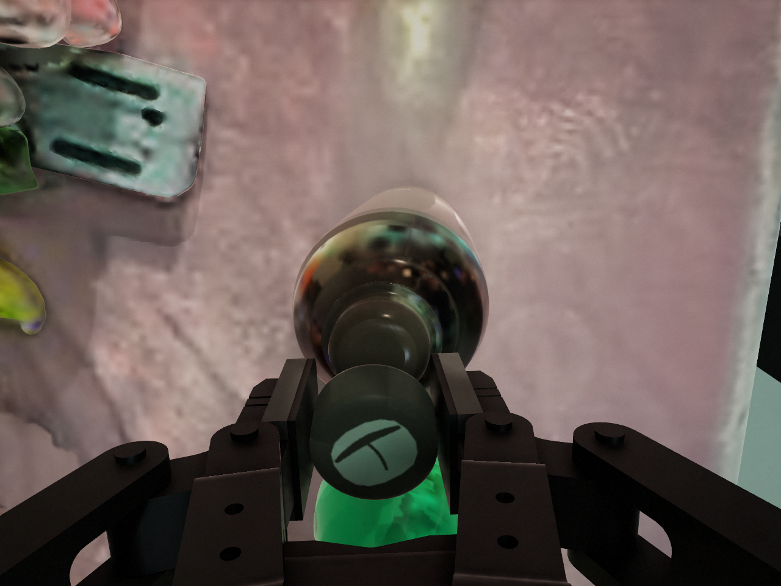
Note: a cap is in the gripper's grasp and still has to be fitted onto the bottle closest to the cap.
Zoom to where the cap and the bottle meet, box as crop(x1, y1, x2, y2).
crop(230, 250, 530, 550)
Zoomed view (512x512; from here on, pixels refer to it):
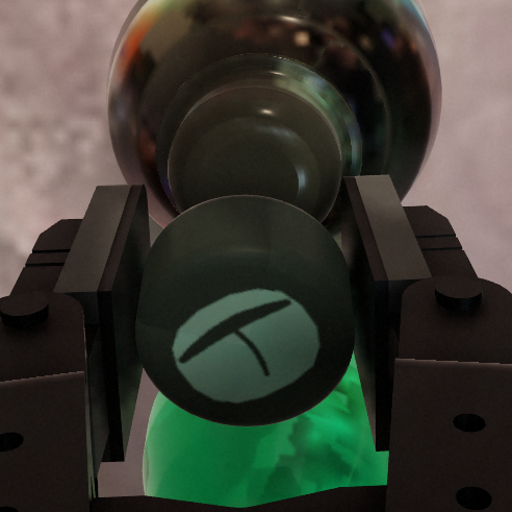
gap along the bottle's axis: 5 mm
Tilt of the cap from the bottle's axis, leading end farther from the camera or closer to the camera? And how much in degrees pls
closer, 8°
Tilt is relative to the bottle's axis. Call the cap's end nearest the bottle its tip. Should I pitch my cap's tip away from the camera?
Yes.
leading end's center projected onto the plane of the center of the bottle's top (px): (248, 263)
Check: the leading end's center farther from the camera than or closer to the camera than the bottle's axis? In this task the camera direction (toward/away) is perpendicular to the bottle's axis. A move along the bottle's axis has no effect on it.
farther
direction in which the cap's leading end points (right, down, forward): [-0.03, -0.39, 0.92]
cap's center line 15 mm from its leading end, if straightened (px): (238, 329)
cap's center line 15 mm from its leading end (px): (247, 345)
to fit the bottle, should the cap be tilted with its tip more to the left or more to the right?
right
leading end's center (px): (246, 278)
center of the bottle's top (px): (251, 185)
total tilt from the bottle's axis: 10°
